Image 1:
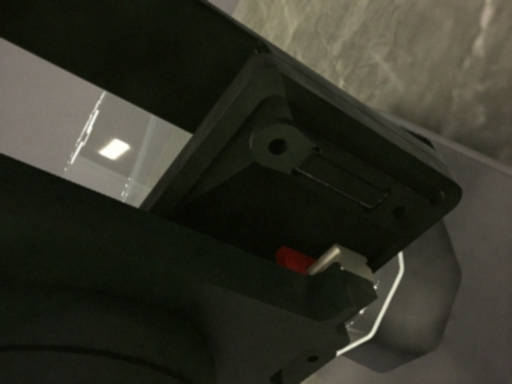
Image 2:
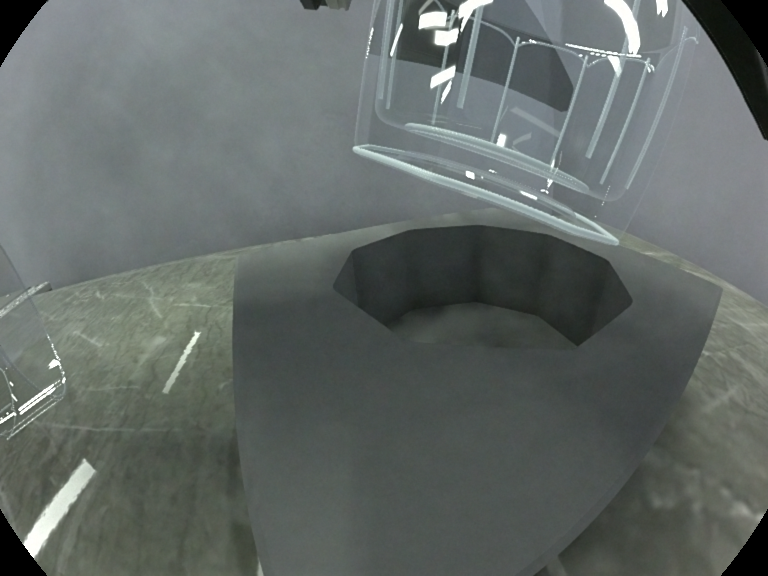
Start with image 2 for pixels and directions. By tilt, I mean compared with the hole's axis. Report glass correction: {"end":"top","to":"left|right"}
{"end":"top","to":"left"}
